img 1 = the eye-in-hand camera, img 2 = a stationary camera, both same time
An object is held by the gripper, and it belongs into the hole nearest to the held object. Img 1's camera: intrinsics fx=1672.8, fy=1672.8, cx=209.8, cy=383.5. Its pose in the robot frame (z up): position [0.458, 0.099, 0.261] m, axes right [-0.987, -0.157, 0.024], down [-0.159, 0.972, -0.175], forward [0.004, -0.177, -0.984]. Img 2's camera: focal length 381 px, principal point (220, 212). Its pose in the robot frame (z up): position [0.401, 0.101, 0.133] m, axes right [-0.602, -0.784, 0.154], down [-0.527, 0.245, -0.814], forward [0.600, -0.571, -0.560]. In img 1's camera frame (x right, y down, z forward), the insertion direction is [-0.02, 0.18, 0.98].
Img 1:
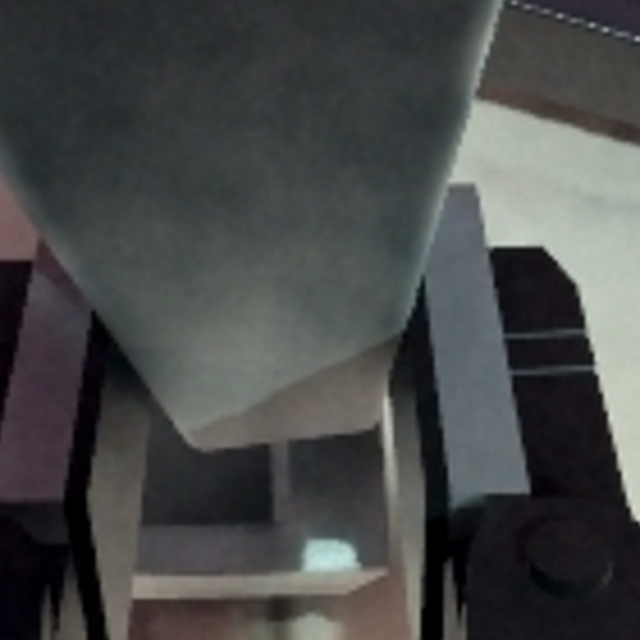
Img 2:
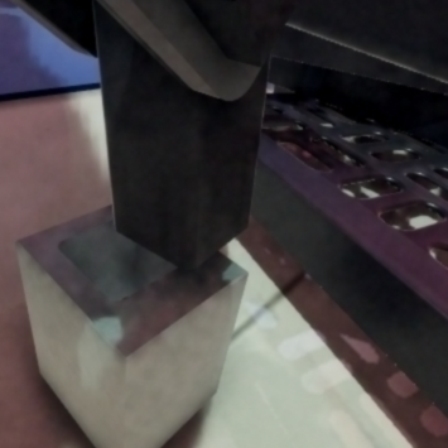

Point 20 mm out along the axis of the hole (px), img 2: (128, 172)
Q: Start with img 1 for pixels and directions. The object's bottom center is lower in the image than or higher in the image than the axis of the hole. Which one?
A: Higher
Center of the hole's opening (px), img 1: (188, 426)
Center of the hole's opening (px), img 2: (127, 250)
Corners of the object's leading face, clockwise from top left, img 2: (109, 228), (179, 191), (252, 224), (189, 274)
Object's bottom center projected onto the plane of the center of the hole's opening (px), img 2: (179, 258)
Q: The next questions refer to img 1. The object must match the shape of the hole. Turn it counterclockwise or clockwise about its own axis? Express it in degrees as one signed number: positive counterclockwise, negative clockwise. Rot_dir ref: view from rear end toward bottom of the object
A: -5
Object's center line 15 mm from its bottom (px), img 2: (184, 162)
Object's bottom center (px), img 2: (183, 226)
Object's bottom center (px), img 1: (272, 343)
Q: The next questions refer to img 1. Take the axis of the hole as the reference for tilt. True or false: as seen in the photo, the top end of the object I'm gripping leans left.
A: True
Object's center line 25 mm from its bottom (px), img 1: (265, 299)
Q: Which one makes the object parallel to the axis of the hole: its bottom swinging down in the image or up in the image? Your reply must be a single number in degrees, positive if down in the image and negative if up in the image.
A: 2
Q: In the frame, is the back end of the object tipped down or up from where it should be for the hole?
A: down
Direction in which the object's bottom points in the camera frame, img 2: [-0.07, 0.84, 0.53]
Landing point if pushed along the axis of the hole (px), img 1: (268, 359)
